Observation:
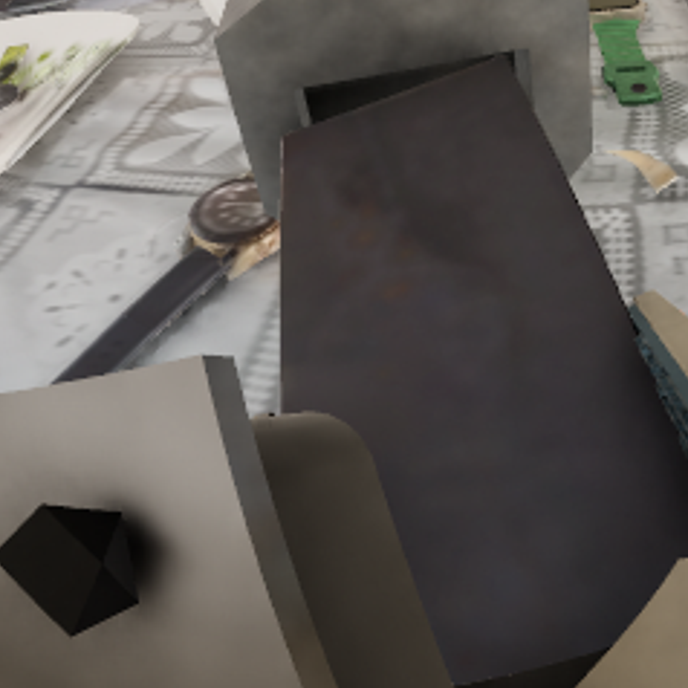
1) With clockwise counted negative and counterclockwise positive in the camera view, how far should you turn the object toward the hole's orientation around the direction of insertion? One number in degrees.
-13°
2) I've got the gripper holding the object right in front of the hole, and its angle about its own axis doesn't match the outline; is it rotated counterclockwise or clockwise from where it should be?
It's rotated 13° counterclockwise from where it should be.
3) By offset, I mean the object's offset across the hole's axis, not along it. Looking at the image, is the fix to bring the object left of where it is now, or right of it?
The fix is to bring it right.
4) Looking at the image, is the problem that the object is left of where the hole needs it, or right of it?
It's left of it.
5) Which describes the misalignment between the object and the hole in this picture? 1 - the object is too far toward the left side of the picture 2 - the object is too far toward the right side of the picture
1
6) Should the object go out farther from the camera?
No
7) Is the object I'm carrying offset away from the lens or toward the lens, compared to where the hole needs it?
It's offset away from the lens.
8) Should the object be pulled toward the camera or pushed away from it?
pulled
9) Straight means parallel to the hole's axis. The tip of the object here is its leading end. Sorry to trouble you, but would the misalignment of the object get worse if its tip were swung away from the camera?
No
